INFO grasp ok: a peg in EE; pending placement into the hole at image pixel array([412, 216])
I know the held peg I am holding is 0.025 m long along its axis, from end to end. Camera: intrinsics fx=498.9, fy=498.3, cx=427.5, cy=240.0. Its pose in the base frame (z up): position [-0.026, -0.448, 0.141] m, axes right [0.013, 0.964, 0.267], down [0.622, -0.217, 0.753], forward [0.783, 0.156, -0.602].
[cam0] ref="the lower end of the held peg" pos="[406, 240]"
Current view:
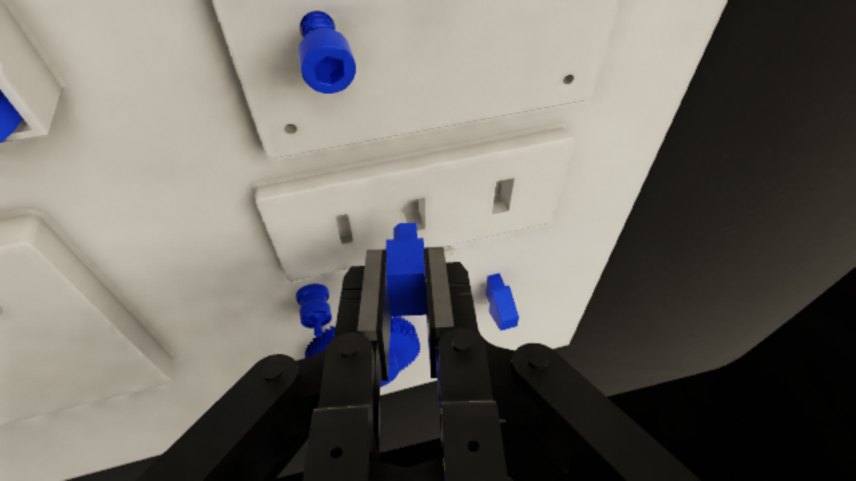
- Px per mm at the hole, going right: 2.6
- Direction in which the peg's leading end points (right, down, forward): [-0.04, -0.70, 0.71]
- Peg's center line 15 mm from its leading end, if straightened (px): [416, 273]
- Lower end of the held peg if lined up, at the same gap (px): [424, 250]
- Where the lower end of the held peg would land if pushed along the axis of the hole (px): [395, 206]

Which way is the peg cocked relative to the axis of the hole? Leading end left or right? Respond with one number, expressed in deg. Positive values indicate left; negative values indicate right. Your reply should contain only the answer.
-12

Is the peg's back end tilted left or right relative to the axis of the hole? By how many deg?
12 degrees left

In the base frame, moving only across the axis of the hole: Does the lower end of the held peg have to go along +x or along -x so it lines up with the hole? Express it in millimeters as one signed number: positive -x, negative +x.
-8.2

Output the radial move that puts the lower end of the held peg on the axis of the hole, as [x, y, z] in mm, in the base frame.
[8.2, 6.5, 0.0]

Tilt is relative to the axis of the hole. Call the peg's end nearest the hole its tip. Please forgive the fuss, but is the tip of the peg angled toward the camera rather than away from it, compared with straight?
No

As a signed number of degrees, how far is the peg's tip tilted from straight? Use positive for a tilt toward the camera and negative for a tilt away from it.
-9°

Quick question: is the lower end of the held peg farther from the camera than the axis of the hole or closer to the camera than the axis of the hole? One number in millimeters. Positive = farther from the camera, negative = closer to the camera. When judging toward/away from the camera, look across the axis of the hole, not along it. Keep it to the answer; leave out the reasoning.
-9.1

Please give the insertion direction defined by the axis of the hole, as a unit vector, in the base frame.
[0.00, 0.00, -1.00]

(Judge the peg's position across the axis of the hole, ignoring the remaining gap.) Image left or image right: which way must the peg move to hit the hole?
Image right

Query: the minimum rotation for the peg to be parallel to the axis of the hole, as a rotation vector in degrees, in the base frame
[-13, 7, 0]
